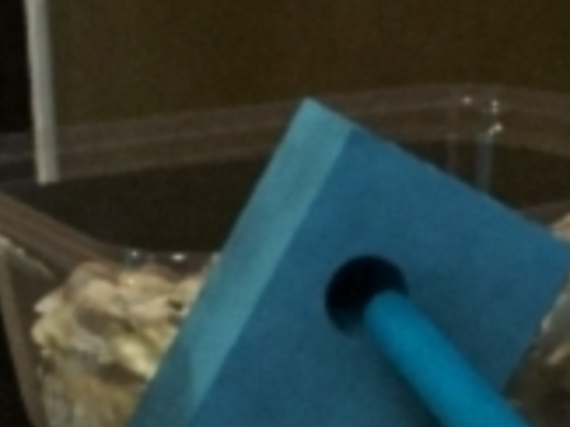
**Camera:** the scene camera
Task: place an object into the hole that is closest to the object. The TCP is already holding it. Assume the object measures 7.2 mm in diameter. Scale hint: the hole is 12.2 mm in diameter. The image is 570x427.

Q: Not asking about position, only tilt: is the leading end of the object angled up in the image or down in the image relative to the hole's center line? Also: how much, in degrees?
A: Up, 3°
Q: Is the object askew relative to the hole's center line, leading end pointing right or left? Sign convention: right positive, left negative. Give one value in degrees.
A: 0
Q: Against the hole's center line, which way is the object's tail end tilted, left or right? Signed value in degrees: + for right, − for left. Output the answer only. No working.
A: 0
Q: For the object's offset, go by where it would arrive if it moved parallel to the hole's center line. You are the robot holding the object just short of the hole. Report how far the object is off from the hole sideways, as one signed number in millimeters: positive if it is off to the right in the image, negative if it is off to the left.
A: +2 mm
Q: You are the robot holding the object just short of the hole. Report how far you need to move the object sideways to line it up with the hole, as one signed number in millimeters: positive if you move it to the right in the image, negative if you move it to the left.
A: -2 mm
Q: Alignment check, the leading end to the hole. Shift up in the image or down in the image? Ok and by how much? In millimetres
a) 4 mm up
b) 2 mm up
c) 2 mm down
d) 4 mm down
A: b
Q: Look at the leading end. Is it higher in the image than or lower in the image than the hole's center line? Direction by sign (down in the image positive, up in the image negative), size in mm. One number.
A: 2
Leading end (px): (386, 313)
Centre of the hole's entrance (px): (366, 297)
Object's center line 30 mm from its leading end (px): (455, 392)
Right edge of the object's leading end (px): (410, 312)
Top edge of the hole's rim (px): (367, 255)
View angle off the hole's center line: 22°
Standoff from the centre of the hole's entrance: 2 mm
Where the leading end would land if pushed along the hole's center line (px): (382, 310)
